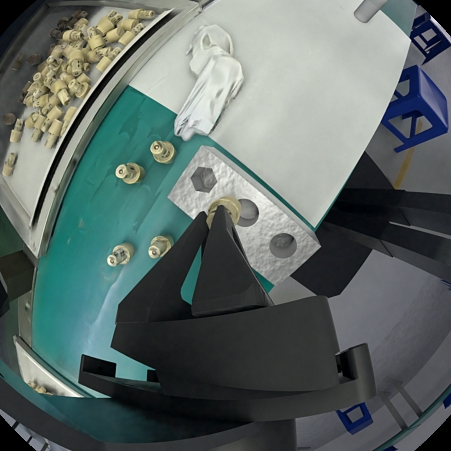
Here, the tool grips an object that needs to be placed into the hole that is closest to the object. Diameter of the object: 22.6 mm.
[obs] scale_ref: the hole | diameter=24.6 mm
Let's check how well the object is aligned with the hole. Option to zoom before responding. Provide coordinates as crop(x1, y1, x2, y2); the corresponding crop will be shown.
crop(190, 150, 290, 250)
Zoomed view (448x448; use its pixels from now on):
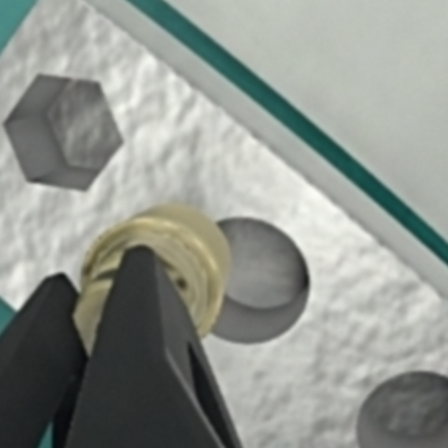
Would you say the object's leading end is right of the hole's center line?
no
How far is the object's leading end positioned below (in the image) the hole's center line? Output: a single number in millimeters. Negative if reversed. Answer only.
-6.1
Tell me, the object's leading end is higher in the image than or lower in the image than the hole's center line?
higher
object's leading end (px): (174, 258)
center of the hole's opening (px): (244, 281)
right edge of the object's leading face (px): (232, 262)
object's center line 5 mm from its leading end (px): (168, 266)
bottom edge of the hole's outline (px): (242, 345)
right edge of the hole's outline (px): (310, 286)
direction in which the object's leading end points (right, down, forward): [0.22, -0.33, 0.92]
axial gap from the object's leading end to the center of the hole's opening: 10.0 mm
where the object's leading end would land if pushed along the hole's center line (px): (186, 246)
